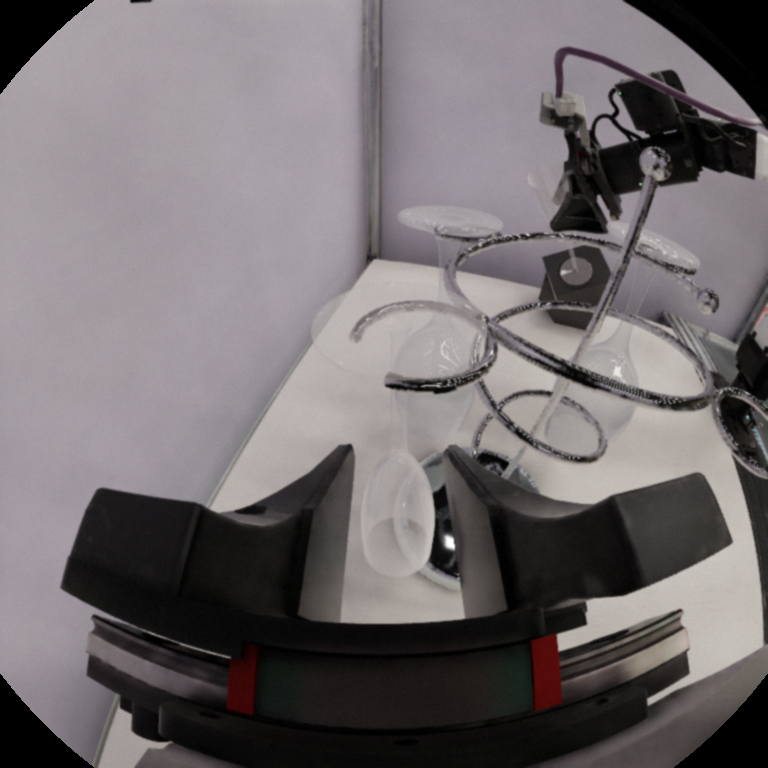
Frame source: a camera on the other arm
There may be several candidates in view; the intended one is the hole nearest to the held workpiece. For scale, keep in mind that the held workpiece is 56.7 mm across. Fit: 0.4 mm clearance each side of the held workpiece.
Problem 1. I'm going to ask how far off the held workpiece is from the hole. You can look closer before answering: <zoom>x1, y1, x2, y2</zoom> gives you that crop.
<zoom>490, 140, 660, 310</zoom>
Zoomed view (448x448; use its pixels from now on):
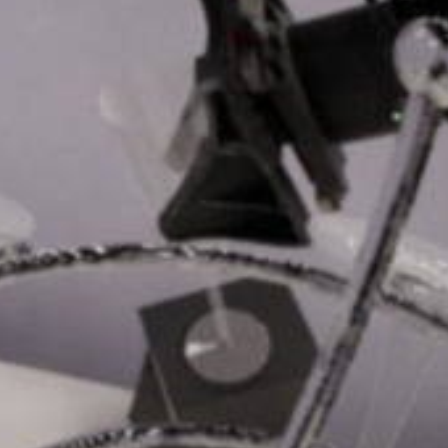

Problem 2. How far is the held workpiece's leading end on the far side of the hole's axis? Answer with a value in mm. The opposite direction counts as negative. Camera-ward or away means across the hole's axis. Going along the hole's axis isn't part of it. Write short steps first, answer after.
Leading end at [226, 345], hole at [222, 344]
Gap along the axis ≈ 3.8 mm
Pushed straight in, it lands at [227, 349]
Its miss has a component of 5.7 px toward the camera
Scale that way ≈ 1.24 px/mm
Offset = 5.7 / 1.24 = 4.6 mm
Answer: -4.6

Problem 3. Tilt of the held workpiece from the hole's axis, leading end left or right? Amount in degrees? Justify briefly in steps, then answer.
Leading end at [226, 345]
50 mm back along its center line: [215, 297]
If it were straight, that would be at [217, 294]
The difference has a component of 3.1 px left
At about 1.61 px/mm, that's 3.1 / 1.61 = 1.9 mm
Its rear end leans asin(1.9 / 50) = 2° that way, so its leading end points right
Answer: 2 deg right
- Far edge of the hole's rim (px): [216, 310]
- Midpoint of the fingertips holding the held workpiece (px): [159, 186]
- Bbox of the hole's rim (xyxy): [180, 310, 265, 380]
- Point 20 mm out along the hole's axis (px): [219, 324]
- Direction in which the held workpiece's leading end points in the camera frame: [0.59, 0.30, 0.75]
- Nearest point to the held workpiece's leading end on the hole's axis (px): [222, 340]
